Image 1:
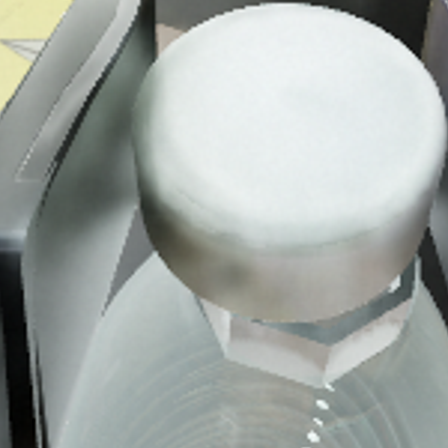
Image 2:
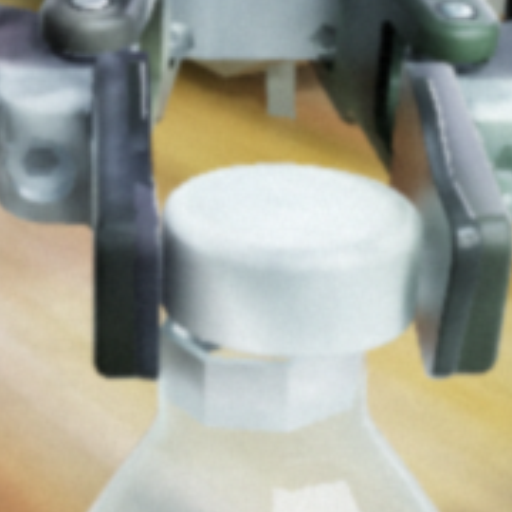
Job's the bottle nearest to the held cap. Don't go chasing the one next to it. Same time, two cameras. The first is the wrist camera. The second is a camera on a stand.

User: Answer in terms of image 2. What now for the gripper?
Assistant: Swing the held cap's top 3 degrees to the left, pivoting on its leading end. Shift the held cap 3.0 mm to the left and 2.3 mm away from the viewer. Then guide it straight on.
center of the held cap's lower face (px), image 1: (286, 176)
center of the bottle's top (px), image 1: (309, 220)
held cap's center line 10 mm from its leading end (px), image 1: (290, 110)
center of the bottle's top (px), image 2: (262, 319)
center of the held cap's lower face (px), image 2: (288, 301)
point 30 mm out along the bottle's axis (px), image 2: (261, 74)
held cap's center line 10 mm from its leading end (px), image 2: (293, 220)
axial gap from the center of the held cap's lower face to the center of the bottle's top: 3.4 mm
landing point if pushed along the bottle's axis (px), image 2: (288, 327)
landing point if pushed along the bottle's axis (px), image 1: (283, 197)
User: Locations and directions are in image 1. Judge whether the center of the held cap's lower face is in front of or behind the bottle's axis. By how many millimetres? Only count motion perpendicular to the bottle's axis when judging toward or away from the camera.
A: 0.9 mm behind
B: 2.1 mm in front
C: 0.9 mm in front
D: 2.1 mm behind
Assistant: D
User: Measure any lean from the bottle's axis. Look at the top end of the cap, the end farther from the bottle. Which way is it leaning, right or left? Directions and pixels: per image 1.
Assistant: Left
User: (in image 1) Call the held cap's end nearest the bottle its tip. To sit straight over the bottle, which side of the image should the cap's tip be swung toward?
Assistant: Left
